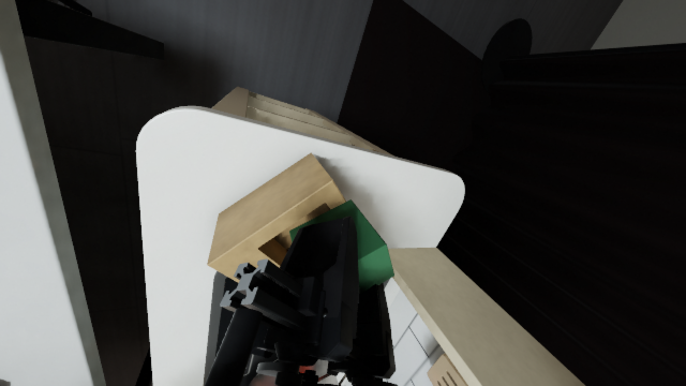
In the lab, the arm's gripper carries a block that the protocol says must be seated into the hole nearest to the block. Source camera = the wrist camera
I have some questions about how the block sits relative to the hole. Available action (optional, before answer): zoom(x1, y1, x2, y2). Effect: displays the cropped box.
zoom(250, 110, 490, 350)
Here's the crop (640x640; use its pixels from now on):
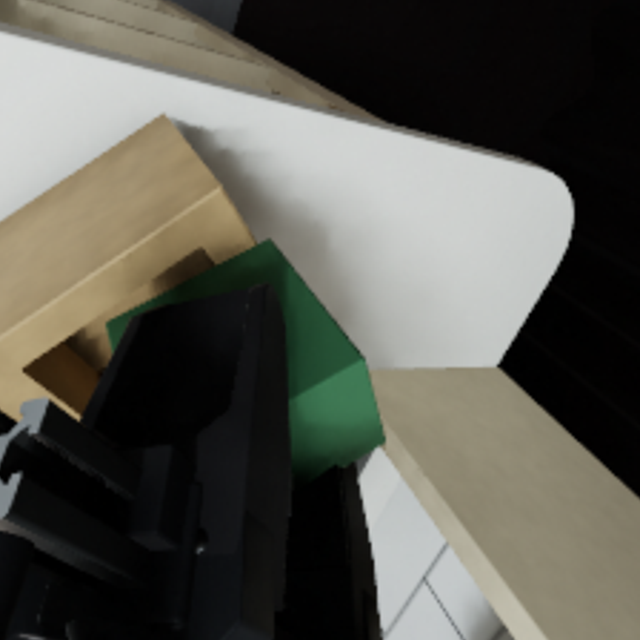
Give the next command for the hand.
Turn the block 9 deg anticlockwise, as seen from its tail end. Shift the block 14 mm to the left and 2 mm away from the viewer. Then slide it straight in.
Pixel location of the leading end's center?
(209, 318)
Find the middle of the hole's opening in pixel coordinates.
(152, 348)
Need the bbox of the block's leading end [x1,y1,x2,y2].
[103, 236, 298, 394]
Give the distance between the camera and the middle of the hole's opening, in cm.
12.3 cm
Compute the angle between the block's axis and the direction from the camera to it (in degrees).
44
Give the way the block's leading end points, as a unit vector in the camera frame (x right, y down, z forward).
[-0.37, -0.48, 0.80]
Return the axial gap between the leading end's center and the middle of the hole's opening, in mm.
1
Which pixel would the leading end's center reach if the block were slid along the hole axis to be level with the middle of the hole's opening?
(207, 315)
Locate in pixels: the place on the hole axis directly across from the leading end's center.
(154, 352)
